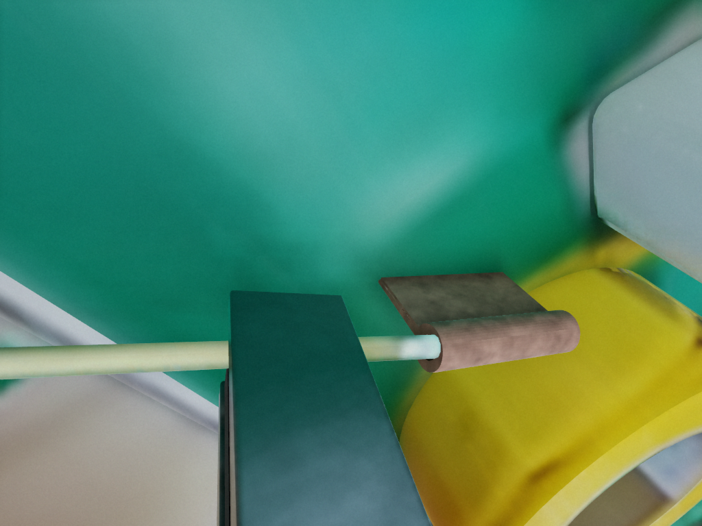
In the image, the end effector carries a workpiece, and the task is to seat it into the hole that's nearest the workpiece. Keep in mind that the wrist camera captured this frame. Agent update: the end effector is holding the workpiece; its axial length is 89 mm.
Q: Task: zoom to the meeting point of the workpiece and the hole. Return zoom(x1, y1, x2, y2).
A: zoom(360, 270, 490, 400)
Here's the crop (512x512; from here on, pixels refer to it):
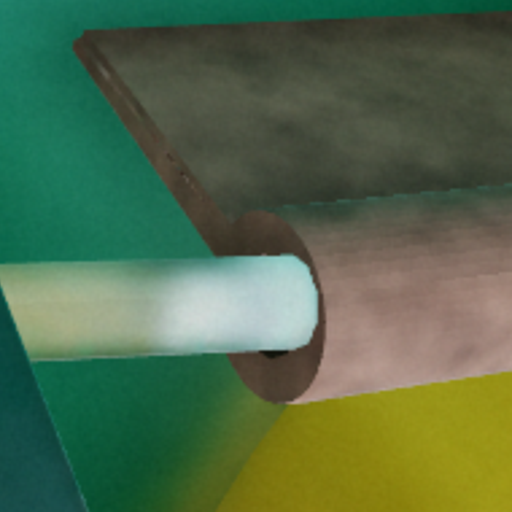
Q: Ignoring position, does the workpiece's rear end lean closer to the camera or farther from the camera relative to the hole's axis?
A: Farther
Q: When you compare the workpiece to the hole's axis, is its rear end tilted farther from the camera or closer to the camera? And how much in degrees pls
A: 5° farther
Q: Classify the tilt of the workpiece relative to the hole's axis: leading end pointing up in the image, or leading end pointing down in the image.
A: Down
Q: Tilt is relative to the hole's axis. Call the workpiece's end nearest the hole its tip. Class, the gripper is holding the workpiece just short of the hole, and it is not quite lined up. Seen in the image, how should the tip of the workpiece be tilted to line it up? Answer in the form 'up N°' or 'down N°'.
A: up 4°
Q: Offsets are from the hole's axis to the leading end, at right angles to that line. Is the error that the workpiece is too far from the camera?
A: No
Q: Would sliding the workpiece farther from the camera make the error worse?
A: No
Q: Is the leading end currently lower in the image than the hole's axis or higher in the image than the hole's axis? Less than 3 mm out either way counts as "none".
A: none
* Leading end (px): (293, 302)
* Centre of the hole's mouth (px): (267, 306)
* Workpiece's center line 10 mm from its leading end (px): (137, 308)
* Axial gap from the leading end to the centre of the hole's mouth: 1.6 mm
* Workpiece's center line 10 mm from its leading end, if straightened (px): (146, 320)
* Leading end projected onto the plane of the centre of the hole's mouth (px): (315, 299)
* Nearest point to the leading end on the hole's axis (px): (245, 309)
